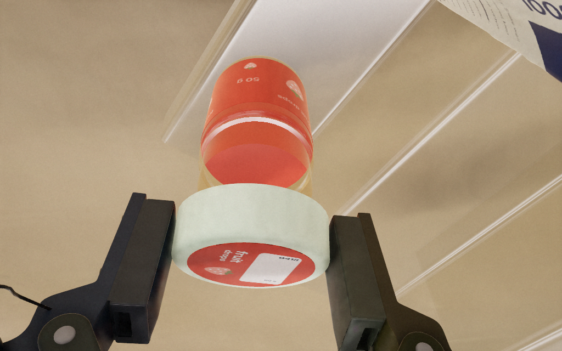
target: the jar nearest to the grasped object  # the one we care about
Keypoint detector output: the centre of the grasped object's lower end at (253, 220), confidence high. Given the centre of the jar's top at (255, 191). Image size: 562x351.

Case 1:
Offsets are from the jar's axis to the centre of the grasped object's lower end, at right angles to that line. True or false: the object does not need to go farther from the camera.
False
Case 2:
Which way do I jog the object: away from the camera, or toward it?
away
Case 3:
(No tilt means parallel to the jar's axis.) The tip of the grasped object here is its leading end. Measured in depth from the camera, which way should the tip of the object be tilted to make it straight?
Away from the camera
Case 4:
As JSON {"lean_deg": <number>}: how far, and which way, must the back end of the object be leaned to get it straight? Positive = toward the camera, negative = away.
{"lean_deg": 20}
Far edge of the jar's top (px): (252, 232)
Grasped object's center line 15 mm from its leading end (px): (251, 259)
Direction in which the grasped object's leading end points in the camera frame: [0.02, -0.85, 0.53]
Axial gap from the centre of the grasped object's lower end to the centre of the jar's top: 19 mm
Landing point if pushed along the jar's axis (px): (255, 187)
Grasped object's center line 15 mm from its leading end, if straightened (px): (251, 251)
